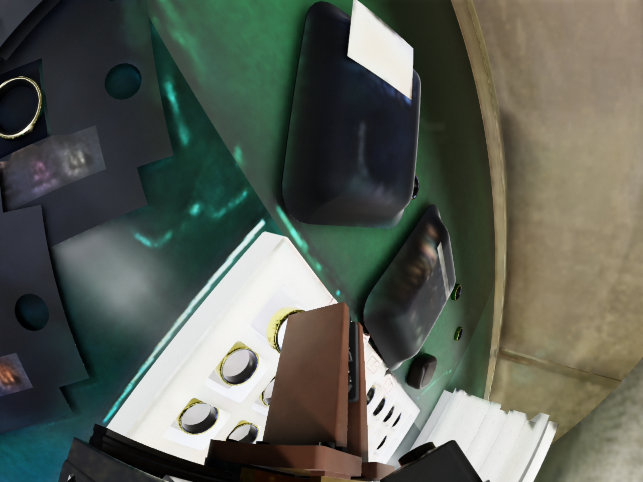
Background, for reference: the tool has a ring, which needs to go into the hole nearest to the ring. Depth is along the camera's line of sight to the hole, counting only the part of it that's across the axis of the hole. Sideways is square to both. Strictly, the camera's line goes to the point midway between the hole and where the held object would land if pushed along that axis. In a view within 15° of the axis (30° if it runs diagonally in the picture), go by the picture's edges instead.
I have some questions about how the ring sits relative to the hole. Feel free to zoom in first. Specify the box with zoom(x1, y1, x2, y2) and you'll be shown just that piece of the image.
zoom(220, 280, 360, 420)
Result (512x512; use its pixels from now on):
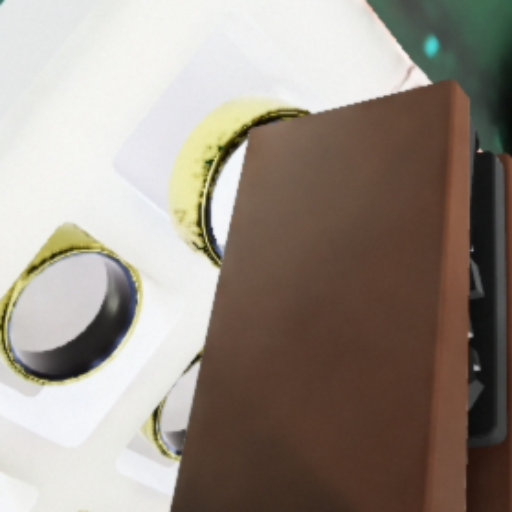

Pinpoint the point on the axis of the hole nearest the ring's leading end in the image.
[265, 159]

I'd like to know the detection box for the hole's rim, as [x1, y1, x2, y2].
[107, 3, 332, 258]

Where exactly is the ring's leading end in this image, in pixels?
[238, 176]

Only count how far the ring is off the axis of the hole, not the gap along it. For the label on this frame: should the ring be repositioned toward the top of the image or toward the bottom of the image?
Top

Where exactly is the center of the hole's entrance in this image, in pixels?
[227, 137]

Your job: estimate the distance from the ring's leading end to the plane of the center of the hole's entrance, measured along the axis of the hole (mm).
8.2

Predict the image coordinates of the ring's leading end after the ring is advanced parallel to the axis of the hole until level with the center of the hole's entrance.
[201, 154]

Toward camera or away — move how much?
2.6 mm away from the camera.

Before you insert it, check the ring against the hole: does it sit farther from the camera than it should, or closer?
Closer

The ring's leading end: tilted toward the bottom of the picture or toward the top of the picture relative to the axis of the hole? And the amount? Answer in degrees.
2 degrees down
